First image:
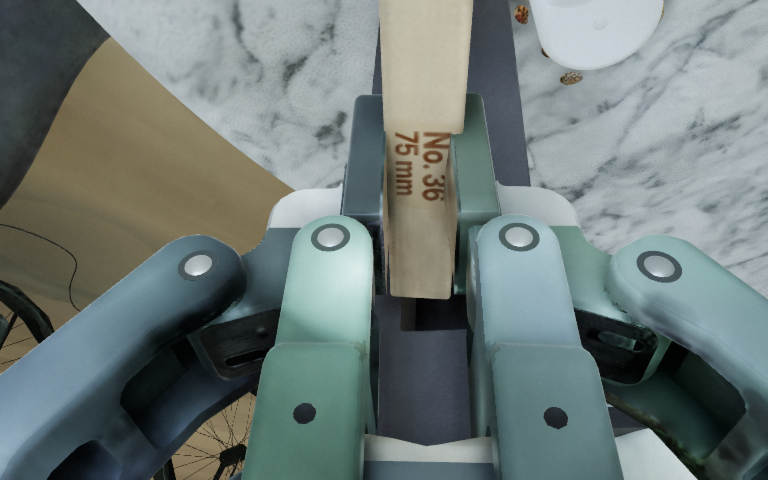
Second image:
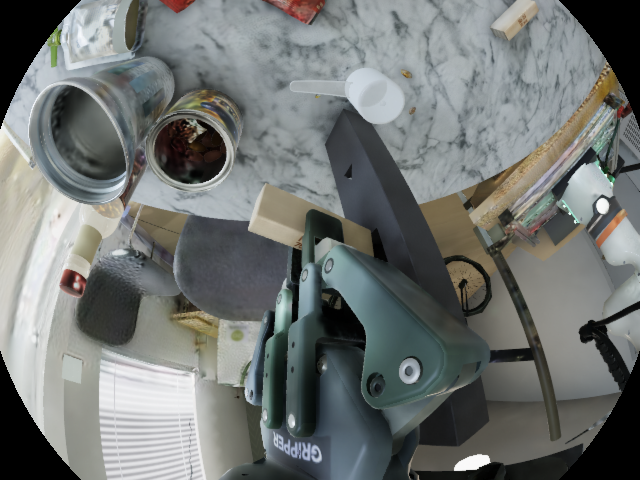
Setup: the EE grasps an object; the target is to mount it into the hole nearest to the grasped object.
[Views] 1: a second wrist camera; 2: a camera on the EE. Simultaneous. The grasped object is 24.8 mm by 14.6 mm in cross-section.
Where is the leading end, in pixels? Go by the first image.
(422, 261)
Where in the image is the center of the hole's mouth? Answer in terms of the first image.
(436, 280)
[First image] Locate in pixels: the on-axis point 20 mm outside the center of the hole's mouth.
(425, 236)
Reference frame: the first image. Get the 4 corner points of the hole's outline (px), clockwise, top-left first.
(404, 238), (469, 234), (473, 328), (400, 331)
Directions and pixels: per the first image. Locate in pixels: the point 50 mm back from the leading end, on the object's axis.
(426, 89)
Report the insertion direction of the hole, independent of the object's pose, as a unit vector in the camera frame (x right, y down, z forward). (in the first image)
[0.20, 0.57, 0.80]
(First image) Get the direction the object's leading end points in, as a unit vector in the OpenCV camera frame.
[0.03, 0.70, 0.71]
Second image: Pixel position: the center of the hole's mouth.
(374, 253)
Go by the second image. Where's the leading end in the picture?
(365, 250)
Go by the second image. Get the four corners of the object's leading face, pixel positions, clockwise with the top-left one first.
(357, 241), (371, 230), (375, 261), (360, 271)
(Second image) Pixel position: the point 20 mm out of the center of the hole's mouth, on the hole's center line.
(348, 250)
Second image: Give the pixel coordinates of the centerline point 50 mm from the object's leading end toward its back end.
(297, 222)
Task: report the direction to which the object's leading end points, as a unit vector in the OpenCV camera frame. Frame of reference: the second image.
[0.85, 0.34, 0.40]
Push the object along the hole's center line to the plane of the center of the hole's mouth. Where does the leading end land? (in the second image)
(371, 251)
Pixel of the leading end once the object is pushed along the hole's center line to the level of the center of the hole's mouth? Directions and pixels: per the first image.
(425, 270)
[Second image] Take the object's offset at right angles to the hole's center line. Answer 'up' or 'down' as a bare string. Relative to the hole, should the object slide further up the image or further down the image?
down
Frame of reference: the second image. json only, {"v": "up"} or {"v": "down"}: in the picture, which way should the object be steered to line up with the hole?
{"v": "down"}
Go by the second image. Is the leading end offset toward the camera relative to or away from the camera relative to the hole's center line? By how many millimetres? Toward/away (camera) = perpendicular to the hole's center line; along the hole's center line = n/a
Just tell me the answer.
away, 4.3 mm
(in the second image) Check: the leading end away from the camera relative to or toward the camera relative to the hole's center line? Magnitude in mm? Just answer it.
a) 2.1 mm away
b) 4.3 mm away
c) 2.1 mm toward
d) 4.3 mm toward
b
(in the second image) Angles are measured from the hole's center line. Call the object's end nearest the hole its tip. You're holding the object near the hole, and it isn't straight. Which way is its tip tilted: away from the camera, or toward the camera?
away
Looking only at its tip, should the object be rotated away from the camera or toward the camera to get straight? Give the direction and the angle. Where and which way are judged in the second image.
Toward the camera, 2°
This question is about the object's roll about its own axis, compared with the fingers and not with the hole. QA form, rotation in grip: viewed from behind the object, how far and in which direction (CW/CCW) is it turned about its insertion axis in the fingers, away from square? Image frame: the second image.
4° CW
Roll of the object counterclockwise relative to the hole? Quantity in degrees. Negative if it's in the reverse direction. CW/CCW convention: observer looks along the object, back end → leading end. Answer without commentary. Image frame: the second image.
-1
